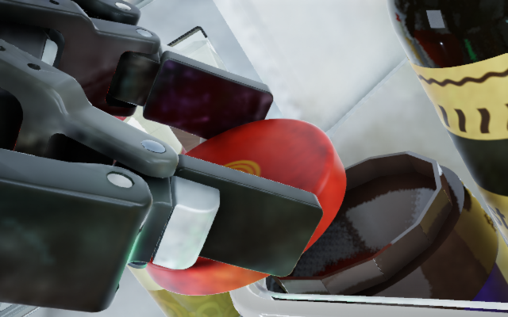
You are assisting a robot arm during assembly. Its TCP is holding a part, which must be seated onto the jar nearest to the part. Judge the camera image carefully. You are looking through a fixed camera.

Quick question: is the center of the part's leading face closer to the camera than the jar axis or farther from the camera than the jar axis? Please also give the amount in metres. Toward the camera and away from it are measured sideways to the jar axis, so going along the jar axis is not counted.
Farther, 0.0074 m
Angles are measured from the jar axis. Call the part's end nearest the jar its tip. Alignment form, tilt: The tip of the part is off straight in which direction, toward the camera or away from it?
The tip is off straight by 10° away from the camera.
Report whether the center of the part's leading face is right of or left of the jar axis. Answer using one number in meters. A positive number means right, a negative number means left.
-0.0260
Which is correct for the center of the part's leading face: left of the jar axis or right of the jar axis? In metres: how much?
Left, 0.0260 m
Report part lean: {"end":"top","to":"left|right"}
{"end":"top","to":"right"}
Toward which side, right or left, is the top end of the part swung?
right
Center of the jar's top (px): [348, 210]
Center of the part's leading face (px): [242, 212]
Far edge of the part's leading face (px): [219, 164]
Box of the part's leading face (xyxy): [144, 142, 347, 296]
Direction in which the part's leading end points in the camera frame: [0.41, 0.76, 0.50]
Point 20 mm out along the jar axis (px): [315, 155]
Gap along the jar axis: 0.0137 m
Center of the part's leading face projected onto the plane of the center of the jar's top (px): [266, 248]
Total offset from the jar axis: 0.0270 m
